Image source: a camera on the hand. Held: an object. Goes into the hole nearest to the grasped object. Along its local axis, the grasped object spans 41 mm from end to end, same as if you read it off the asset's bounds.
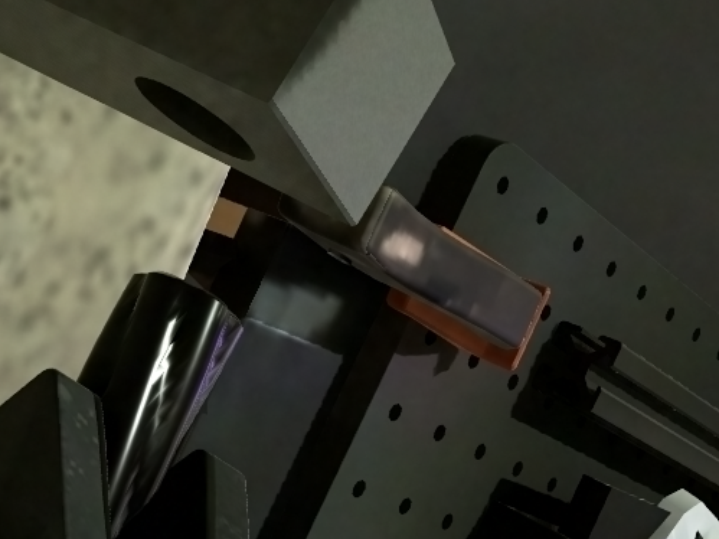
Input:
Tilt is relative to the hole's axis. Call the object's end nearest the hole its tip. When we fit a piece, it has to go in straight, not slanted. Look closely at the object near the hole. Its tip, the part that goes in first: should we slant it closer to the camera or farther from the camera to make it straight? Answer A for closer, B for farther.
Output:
A
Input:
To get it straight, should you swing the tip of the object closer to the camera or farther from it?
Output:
closer
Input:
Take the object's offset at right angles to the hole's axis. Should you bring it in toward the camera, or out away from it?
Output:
In toward the camera
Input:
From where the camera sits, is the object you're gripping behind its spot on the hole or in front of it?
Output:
Behind
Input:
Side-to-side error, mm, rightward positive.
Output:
11 mm
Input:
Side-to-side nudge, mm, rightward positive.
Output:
-11 mm
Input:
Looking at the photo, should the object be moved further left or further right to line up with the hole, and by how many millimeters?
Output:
Further left, 11 mm
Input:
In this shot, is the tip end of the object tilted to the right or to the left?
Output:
It's tilted to the left.
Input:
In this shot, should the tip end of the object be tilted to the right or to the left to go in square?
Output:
It should be tilted to the right.
